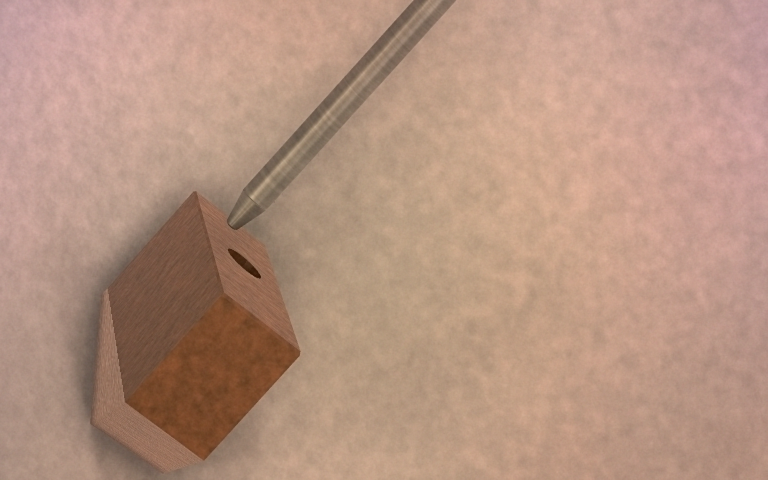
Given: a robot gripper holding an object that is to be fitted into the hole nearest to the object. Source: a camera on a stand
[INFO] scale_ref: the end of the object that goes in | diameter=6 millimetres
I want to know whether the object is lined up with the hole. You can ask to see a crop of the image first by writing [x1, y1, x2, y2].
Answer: [120, 70, 360, 310]
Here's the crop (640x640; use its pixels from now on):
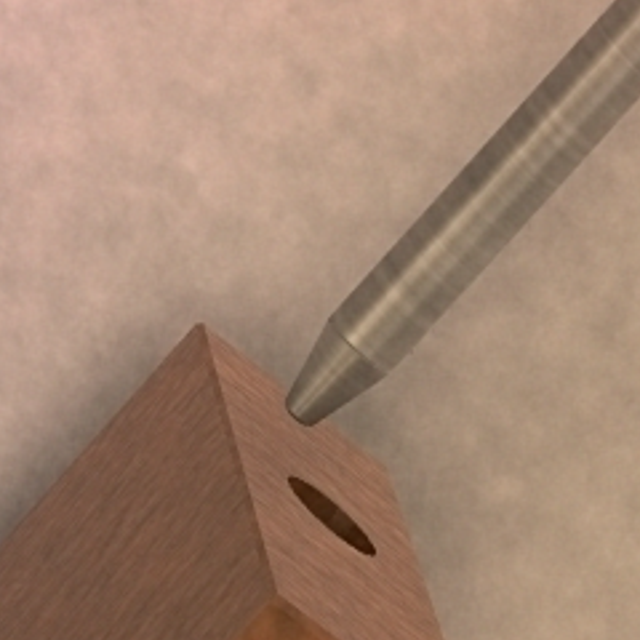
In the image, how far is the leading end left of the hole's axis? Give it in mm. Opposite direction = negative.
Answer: 6.7
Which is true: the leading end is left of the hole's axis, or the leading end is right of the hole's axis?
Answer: Left
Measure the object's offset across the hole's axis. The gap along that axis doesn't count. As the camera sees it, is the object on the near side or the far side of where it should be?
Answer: the near side
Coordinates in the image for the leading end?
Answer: [296, 416]
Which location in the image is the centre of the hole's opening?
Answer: [331, 516]
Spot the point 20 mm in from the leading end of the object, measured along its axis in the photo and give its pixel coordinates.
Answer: [480, 212]
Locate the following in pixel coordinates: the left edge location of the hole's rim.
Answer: [287, 476]
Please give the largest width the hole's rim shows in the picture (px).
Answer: 117
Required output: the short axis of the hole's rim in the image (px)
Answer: 24
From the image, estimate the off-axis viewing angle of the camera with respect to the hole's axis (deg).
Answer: 78
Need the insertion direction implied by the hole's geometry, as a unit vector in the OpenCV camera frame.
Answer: [-0.66, 0.73, 0.15]
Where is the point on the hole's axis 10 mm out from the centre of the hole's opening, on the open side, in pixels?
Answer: [423, 414]
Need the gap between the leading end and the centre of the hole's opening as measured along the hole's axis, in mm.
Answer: 4.0
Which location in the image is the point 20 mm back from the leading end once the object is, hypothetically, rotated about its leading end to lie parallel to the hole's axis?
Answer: [479, 211]
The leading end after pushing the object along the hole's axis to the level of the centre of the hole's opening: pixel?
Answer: [259, 457]
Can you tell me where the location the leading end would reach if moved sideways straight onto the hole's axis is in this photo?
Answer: [368, 475]
